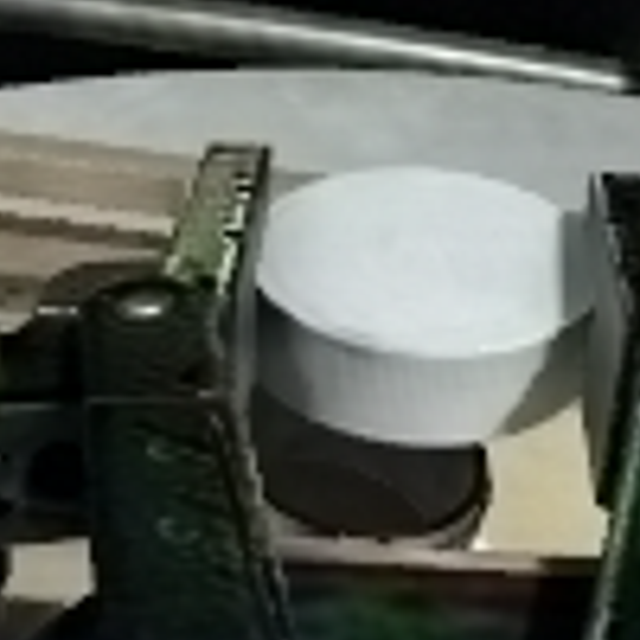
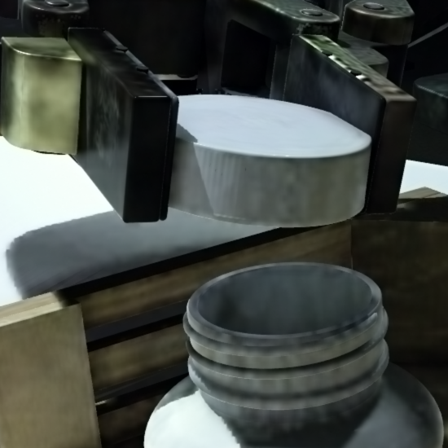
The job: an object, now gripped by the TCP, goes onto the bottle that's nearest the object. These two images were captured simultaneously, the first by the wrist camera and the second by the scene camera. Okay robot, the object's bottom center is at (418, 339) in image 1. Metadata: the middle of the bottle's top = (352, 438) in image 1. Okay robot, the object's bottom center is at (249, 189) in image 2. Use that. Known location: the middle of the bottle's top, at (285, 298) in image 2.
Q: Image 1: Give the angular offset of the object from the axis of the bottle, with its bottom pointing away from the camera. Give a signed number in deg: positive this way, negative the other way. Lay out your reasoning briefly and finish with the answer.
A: Bottom at (418, 339)
10 mm back along its center line: (424, 263)
If it were straight, that would be at (440, 268)
The difference has a component of 1.1 px away from the camera
At about 4.96 px/mm, that's 1.1 / 4.96 = 0.2 mm
Its rear end leans asin(0.2 / 10) = 1° that way, so its bottom points towards the camera
Answer: -1
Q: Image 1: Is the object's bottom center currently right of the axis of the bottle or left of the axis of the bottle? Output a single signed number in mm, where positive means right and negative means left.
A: 3.9
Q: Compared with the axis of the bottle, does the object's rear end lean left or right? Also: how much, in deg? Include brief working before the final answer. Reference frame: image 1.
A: Bottom at (418, 339)
10 mm back along its center line: (424, 263)
If it were straight, that would be at (440, 268)
The difference has a component of 16.5 px left
At about 9.15 px/mm, that's 16.5 / 9.15 = 1.8 mm
Its rear end leans asin(1.8 / 10) = 10° that way, so its bottom points right
Answer: left, 10°
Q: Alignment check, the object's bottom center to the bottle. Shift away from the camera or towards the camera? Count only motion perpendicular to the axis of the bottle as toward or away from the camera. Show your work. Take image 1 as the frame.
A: Image 1: bottom at (418, 339), bottle at (352, 438)
Image 2: bottom at (249, 189), bottle at (285, 298)
Let g be the gap along the axis, d the offset away from image 1's camera, and s the offset to the right in image 1
s ≈ 3.9 mm
In image 1 it looks 12.8 mm out along the axis: 0.77 g + 0.64 d - 0.01 s = 12.8
In image 2 it looks 19.2 mm out along the axis: 0.92 g - 0.38 d - 0.1 s = 19.2
Solving: g = 19.8 mm, d = -3.7 mm
Answer: away
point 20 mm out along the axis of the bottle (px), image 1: (390, 309)
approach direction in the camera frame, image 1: [-0.25, 0.78, 0.57]
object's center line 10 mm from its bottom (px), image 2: (256, 132)
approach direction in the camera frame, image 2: [0.05, 0.89, 0.45]
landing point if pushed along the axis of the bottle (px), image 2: (258, 294)
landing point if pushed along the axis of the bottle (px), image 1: (378, 466)
